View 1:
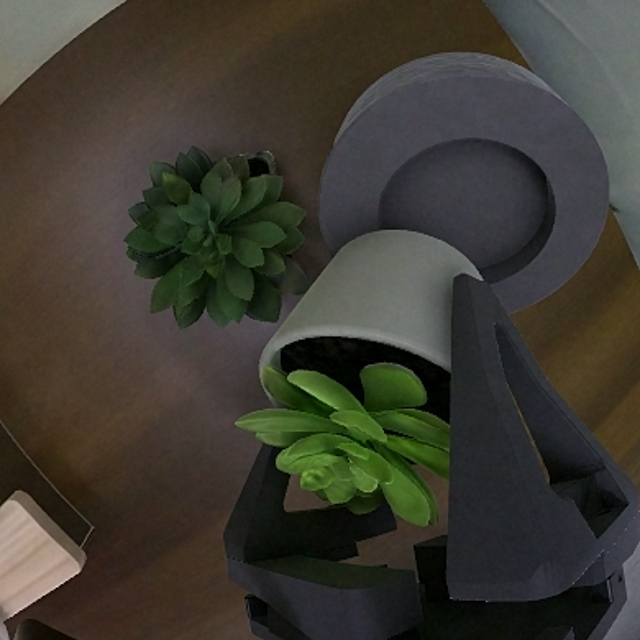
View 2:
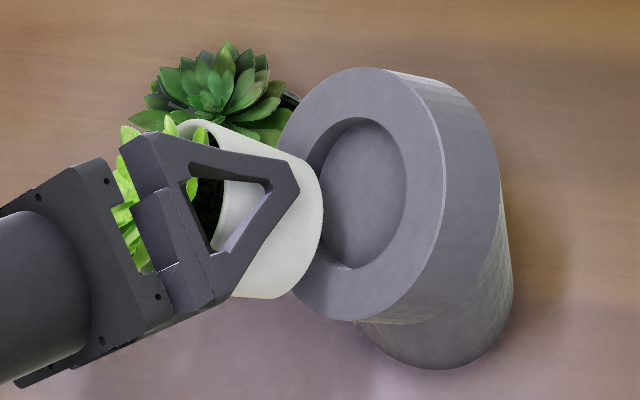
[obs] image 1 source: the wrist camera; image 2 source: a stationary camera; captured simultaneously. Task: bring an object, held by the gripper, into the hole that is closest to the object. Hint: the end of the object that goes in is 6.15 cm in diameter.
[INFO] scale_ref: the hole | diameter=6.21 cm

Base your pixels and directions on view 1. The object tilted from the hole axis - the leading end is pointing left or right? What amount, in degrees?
Right, 10 deg

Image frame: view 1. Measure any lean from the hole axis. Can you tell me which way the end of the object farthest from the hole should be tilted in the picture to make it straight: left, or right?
Right

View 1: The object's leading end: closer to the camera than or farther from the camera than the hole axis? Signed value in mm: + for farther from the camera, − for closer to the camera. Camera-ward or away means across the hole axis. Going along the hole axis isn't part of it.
25.2

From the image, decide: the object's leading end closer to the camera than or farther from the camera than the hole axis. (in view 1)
Farther

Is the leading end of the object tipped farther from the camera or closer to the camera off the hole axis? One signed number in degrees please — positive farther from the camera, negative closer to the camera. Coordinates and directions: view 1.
3

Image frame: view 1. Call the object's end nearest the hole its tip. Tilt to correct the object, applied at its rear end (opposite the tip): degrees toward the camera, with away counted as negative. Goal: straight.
-3°
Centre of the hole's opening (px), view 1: [468, 222]
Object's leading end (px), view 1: [406, 295]
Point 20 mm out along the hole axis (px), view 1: [474, 260]
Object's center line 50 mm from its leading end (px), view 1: [372, 410]
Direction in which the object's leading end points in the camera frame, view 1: [0.19, -0.61, 0.77]
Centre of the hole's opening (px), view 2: [350, 193]
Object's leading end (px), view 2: [282, 228]
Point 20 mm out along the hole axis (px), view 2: [315, 188]
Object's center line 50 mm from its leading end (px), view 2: [180, 204]
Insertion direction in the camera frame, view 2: [0.72, 0.09, 0.69]
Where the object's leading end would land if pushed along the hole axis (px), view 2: [296, 230]
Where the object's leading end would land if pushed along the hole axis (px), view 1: [407, 280]

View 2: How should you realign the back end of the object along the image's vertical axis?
Tilt it down

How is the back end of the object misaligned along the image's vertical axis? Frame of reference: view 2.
Tilted up
